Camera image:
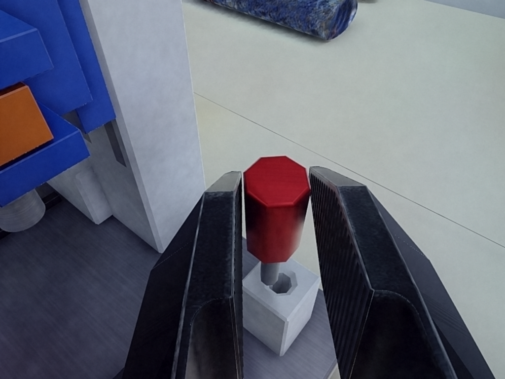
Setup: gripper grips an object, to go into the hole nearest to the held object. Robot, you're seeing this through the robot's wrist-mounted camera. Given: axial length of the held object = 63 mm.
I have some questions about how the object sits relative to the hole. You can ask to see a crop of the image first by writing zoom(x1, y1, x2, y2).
zoom(200, 190, 350, 340)
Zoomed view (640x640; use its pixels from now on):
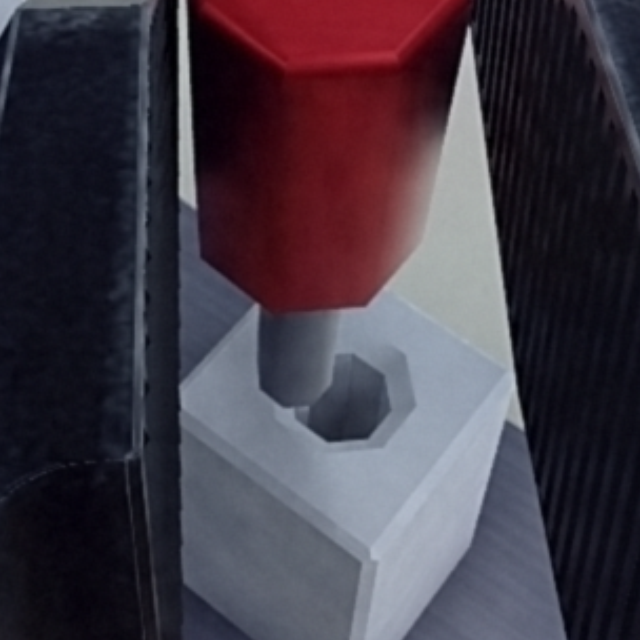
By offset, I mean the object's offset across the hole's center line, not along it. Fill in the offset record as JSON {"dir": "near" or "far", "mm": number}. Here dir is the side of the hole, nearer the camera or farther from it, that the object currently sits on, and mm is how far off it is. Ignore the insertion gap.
{"dir": "near", "mm": 6}
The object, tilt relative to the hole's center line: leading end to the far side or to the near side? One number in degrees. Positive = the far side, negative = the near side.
8
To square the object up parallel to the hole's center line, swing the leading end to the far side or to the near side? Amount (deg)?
8° to the near side
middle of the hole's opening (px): (341, 385)
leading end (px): (292, 394)
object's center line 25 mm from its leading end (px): (302, 266)
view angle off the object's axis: 21°
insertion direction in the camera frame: [0.00, 0.69, 0.72]
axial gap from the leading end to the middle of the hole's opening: 8 mm
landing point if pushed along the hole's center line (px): (289, 438)
